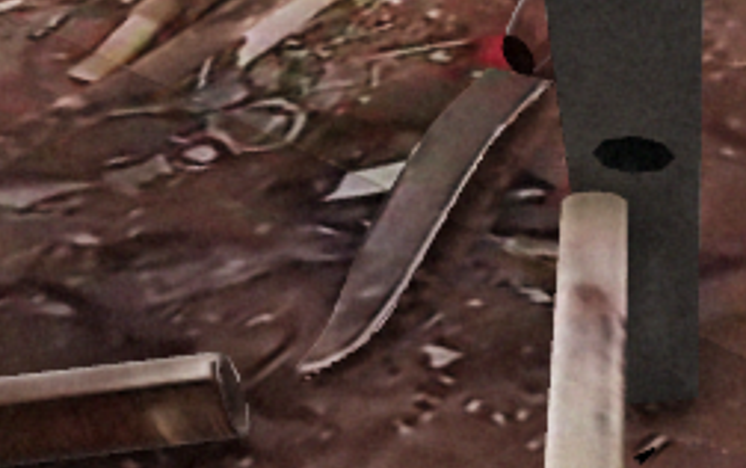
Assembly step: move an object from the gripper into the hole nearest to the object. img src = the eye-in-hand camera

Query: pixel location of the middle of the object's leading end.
(594, 201)
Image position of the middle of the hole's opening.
(633, 155)
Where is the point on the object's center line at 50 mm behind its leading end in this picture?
(588, 366)
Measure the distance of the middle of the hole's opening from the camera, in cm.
19.0 cm
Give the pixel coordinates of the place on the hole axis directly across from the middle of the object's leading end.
(633, 158)
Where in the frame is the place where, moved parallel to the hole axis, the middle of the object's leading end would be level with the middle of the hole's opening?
(594, 198)
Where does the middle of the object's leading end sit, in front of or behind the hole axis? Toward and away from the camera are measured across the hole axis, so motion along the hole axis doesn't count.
Behind
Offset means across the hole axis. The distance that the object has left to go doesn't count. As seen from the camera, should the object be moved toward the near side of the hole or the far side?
near
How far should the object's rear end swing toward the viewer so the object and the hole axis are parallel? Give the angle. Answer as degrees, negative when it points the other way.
0
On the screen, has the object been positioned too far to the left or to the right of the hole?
It has been positioned too far to the left.
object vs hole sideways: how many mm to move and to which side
8.3 mm, right
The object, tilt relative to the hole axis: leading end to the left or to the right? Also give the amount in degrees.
0°
